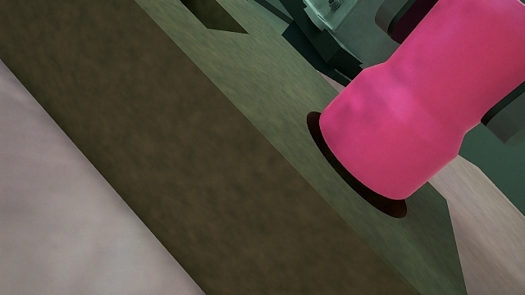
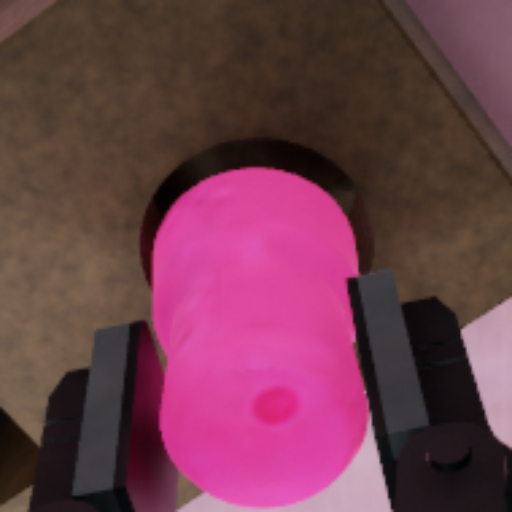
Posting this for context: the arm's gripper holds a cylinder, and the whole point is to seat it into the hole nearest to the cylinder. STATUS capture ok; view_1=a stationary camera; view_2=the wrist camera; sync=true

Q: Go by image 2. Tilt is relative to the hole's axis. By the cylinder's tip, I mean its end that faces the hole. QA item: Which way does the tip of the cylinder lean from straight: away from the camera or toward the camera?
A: The tip leans 5° toward the camera.

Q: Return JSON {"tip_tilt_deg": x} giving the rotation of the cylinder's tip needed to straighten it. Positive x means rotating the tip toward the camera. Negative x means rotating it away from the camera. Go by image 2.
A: {"tip_tilt_deg": -5}

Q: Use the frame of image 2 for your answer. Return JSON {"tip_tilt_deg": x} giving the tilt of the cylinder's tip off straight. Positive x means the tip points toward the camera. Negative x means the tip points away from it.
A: {"tip_tilt_deg": 5}
